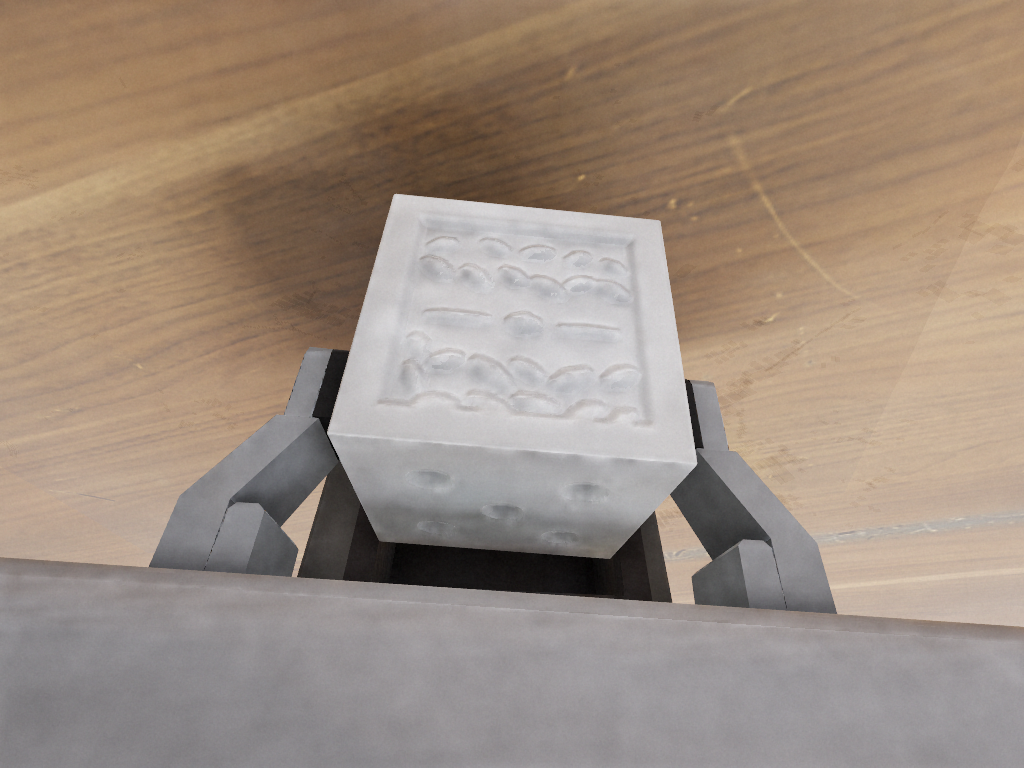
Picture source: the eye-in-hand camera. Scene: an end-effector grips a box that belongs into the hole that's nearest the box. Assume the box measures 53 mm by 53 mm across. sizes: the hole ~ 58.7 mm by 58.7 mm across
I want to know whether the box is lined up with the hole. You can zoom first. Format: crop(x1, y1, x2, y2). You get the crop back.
crop(230, 188, 810, 768)
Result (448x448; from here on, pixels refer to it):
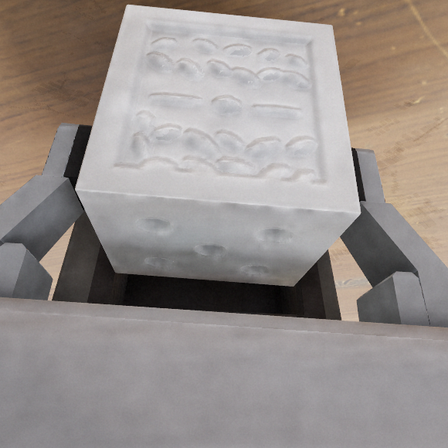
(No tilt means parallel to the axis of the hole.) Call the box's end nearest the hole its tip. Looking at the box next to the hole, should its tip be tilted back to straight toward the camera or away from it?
Its tip should be tilted back toward the camera.
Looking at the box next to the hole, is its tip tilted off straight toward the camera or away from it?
Its tip is tilted off away from the camera.
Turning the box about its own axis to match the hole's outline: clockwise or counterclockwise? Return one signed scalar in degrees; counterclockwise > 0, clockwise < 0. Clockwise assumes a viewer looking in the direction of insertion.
2
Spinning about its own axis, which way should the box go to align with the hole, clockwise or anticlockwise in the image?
It should go anticlockwise.
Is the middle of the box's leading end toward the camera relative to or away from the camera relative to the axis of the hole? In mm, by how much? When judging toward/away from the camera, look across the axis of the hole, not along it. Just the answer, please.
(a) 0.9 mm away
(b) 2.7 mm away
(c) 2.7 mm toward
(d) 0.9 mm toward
b
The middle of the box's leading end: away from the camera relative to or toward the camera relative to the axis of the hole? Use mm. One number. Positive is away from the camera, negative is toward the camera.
2.7
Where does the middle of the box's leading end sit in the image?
(210, 198)
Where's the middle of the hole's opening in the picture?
(210, 225)
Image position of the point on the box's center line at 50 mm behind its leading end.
(224, 101)
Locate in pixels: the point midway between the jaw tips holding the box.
(217, 144)
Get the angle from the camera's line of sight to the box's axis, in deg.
26°
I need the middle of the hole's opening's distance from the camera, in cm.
14.1 cm
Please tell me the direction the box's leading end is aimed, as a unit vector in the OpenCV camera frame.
[-0.08, 0.54, 0.84]
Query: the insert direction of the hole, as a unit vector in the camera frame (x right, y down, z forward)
[-0.09, 0.67, 0.74]
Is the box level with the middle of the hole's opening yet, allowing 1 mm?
No
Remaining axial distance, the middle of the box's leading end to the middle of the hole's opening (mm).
11.8 mm
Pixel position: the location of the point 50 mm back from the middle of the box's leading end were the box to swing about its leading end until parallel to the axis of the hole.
(227, 76)
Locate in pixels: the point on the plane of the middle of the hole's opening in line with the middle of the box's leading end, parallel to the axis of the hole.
(208, 218)
